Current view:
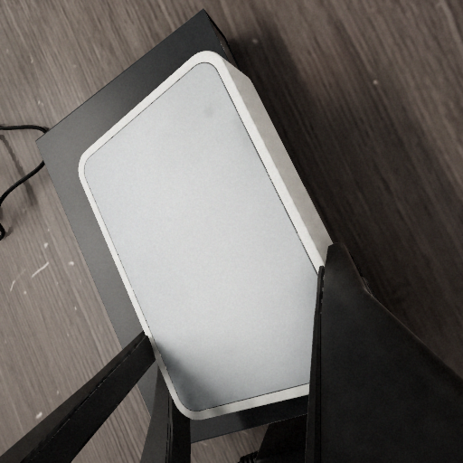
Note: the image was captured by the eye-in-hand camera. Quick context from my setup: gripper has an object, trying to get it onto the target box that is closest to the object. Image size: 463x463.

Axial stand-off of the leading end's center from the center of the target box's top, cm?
0.68 cm
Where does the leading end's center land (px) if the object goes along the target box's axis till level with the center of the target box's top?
[233, 238]
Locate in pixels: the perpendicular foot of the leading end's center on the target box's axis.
[174, 247]
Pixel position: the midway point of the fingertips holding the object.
[247, 298]
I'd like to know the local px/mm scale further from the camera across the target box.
2.1
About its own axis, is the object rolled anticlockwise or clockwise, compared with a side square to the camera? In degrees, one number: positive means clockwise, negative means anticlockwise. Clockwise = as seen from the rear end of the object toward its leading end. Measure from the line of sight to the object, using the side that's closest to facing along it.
-11
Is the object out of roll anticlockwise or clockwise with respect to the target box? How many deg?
1° anticlockwise
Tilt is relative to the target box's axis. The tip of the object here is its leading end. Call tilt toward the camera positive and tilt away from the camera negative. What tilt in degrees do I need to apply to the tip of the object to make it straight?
-7°
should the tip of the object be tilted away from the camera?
yes
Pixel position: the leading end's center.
[227, 240]
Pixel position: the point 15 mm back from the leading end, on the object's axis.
[207, 245]
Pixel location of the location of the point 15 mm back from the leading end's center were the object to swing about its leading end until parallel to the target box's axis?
[212, 244]
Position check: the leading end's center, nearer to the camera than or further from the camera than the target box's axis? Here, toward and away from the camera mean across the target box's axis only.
Nearer
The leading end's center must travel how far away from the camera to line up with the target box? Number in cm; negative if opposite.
2.29
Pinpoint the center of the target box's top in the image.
[182, 245]
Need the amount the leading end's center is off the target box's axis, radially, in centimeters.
2.30
